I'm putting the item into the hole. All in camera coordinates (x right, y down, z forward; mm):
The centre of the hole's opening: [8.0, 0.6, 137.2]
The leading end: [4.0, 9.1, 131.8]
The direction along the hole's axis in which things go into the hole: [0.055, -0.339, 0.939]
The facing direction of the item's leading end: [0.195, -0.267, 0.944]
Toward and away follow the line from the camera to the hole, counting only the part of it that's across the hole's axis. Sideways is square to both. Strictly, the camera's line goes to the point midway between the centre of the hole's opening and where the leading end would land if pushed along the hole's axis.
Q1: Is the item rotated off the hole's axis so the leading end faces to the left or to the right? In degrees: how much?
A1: 8° right

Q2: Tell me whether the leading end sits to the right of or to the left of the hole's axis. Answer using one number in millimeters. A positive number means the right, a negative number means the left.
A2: -3.4

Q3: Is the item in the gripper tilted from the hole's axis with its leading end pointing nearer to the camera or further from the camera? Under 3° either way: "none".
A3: Further

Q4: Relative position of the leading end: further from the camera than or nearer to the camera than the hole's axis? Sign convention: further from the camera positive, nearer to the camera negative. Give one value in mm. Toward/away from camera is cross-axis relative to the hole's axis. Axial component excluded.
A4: 6.2
